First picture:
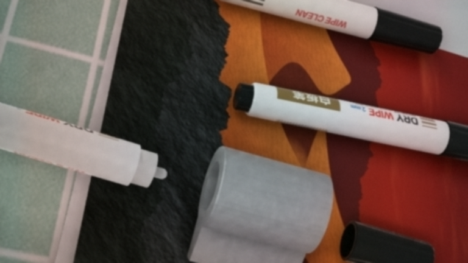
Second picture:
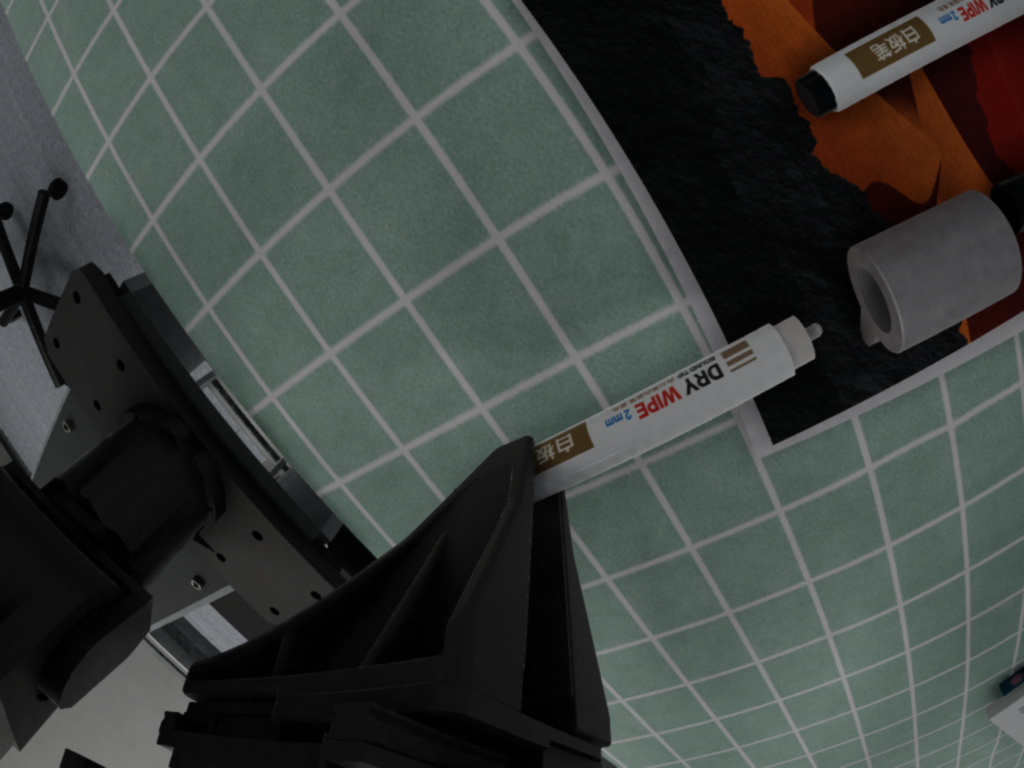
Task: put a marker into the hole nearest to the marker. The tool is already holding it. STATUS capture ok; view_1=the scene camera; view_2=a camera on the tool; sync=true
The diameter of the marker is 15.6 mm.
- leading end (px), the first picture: (166, 175)
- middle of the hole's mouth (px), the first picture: (211, 185)
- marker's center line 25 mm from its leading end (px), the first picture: (102, 155)
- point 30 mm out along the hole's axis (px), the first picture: (134, 165)
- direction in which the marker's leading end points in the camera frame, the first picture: [0.91, 0.30, 0.31]
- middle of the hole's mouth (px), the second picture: (873, 300)
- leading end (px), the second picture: (821, 327)
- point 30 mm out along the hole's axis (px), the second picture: (781, 344)
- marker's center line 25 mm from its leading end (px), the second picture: (744, 369)
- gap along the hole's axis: 17 mm
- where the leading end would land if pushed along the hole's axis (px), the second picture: (874, 301)
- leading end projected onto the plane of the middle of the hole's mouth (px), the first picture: (210, 186)

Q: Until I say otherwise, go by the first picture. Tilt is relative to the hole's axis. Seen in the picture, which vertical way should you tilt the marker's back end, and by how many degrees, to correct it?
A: Down, 2°

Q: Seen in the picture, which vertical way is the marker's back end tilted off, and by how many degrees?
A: Up, 2°

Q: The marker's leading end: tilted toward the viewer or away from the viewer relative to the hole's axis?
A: away

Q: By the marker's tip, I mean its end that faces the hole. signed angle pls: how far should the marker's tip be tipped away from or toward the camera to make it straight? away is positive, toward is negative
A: -6°
